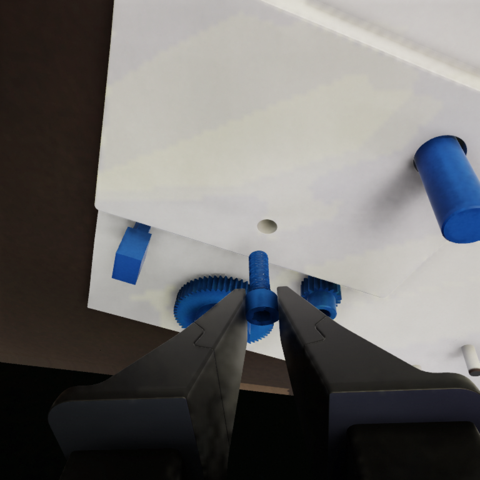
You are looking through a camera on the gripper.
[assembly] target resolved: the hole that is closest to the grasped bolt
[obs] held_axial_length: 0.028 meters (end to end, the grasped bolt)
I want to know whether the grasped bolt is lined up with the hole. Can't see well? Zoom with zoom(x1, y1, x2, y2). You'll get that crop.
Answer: zoom(190, 150, 350, 310)
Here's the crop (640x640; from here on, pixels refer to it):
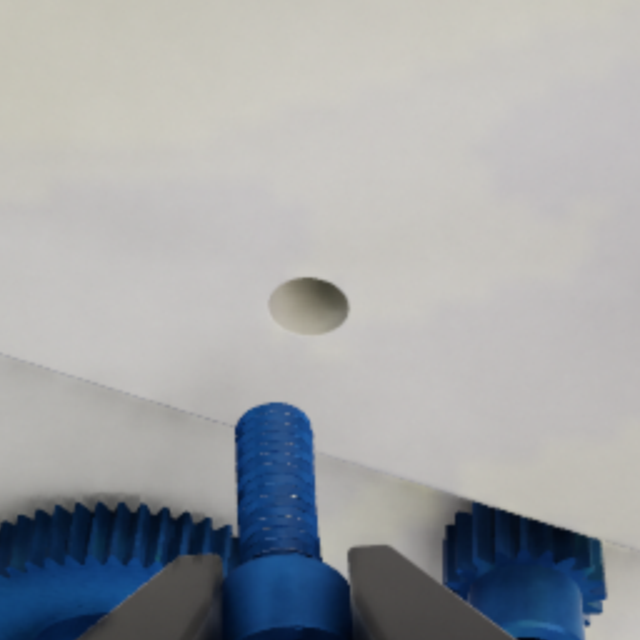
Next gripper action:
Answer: Tilt the grasped bolt's rear end 7° left, pivoting on its leading end. Shift the grasped bolt 2.5 mm right and 3.7 mm farther from the camera. Then guide it straight in.
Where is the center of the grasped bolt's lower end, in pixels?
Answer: [273, 428]
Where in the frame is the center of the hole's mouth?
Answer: [308, 307]
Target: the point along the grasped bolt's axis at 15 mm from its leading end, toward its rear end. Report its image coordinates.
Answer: [281, 549]
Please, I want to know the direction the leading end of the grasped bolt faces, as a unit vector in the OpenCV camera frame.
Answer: [-0.02, -0.72, 0.69]
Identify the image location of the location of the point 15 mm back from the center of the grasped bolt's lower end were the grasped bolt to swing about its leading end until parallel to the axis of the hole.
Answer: [262, 547]
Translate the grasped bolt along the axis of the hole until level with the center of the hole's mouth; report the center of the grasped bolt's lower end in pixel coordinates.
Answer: [287, 282]
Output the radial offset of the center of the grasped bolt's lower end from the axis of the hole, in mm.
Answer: 4.5
